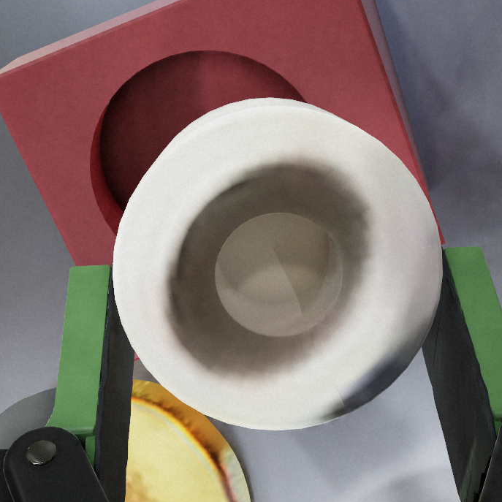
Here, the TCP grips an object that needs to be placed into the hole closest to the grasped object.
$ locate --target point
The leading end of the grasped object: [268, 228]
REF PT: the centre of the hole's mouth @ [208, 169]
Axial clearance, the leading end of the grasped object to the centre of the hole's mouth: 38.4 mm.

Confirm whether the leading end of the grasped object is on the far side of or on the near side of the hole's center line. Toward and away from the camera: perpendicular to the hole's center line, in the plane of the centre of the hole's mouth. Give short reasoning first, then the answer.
Leading end at [268, 228], hole at [208, 169]
Gap along the axis ≈ 38.4 mm
Pushed straight in, it lands at [262, 182]
Its miss has a component of 15.0 px to the far side
Scale that way ≈ 3.74 px/mm
Offset = 15.0 / 3.74 = 4.0 mm
Answer: Far side

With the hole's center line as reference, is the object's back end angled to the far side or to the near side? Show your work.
If it were straight, the object would be seen about 18° from end-on
It's seen about 10° from end-on
Its back end leans 18 - 10 = 8° to the near side, so its leading end points to the far side
Answer: Near side

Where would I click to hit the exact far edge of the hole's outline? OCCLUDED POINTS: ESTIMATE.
[213, 279]

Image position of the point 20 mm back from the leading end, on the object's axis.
[272, 246]

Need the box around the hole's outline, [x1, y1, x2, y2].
[90, 50, 326, 279]

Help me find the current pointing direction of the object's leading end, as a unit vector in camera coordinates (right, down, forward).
[-0.04, -0.19, 0.98]
